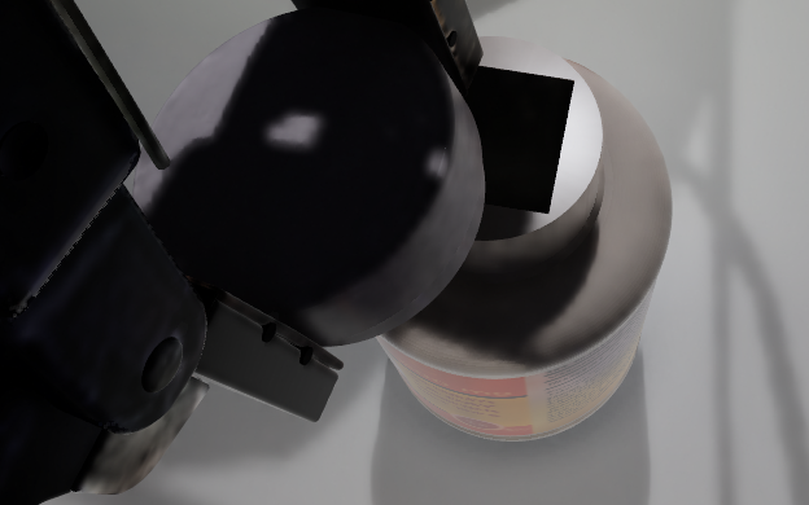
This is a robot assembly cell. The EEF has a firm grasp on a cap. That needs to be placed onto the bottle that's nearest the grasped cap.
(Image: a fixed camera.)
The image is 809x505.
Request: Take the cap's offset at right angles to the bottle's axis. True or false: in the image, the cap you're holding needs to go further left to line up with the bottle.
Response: False
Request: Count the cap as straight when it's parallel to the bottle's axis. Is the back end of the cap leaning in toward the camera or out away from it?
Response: away
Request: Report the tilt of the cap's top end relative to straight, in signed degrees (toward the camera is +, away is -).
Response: -7°
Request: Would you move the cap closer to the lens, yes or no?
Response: No
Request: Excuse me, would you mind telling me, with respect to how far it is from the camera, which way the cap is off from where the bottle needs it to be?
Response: Too near the camera
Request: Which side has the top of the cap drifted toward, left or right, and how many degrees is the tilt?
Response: Left, 12°
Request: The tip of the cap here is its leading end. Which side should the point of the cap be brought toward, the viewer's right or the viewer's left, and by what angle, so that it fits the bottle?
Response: The viewer's left, 12°
